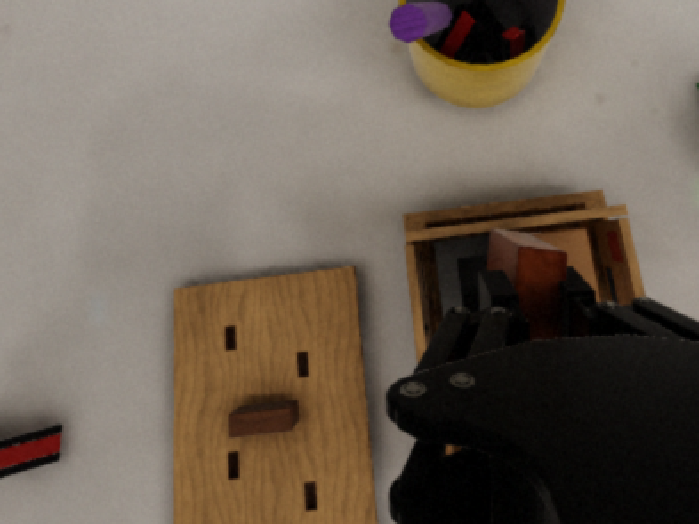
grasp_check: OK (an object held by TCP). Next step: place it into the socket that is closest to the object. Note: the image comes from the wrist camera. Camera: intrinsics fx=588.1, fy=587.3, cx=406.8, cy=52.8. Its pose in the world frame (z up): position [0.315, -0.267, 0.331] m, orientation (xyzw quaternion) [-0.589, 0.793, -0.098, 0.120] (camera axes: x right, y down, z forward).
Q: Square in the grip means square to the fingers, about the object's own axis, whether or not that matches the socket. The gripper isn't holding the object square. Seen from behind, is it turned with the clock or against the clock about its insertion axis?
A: It's turned with the clock.
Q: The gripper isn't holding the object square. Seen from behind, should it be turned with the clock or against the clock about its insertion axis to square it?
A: It should be turned against the clock.
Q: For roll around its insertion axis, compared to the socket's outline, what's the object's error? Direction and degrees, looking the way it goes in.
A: Clockwise 14.1°
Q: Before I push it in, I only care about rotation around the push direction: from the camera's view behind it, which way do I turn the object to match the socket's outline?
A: Counterclockwise
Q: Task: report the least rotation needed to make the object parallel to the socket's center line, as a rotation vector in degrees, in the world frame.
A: [-3, 7, 0]
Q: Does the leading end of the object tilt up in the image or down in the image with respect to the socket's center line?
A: Up
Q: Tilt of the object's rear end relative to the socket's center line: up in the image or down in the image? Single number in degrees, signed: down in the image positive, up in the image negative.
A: +5.9
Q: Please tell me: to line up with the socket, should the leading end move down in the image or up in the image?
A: Down
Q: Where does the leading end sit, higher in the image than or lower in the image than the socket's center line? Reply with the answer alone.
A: Higher
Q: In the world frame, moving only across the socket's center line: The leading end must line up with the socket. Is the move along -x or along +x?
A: -x
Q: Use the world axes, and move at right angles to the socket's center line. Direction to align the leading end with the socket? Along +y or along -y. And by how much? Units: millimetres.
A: +y, 12 mm
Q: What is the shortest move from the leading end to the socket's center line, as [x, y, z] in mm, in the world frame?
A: [-7.5, 12.0, 0.0]
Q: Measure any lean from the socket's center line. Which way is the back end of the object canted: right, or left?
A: It's canted right.
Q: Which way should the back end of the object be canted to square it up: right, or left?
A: It should be canted left.
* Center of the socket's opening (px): [481, 294]
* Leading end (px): [505, 267]
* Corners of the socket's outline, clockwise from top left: [456, 258], [495, 253], [507, 332], [467, 336]
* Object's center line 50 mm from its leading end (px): [533, 293]
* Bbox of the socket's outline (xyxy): [456, 253, 507, 336]
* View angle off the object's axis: 12.7°
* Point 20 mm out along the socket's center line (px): [484, 299]
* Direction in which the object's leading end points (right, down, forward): [-0.01, 0.20, 0.98]
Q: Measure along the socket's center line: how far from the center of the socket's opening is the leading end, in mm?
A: Can't tell exactly from nearly end-on: about 0 to 13 mm. A look from the side would settle it.
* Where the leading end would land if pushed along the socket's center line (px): [504, 266]
